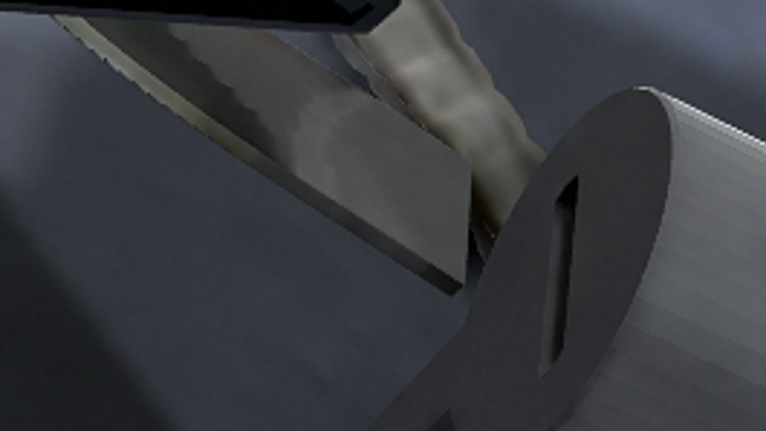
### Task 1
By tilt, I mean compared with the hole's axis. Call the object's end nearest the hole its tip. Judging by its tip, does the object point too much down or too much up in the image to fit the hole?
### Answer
down

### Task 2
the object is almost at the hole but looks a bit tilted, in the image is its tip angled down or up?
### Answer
its tip is angled down.

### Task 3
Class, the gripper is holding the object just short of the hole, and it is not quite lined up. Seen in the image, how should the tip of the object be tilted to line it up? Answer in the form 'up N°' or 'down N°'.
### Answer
up 4°

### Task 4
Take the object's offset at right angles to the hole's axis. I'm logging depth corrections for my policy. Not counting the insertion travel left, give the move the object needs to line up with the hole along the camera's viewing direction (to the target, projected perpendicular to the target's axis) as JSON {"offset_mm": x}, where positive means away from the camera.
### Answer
{"offset_mm": -4.9}

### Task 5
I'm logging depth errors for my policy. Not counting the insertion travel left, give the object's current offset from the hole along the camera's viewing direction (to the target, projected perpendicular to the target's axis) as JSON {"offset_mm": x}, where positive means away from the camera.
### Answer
{"offset_mm": 4.9}

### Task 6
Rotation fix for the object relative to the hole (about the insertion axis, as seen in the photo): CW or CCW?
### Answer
CW

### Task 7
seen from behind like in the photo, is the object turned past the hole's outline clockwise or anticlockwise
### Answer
anticlockwise
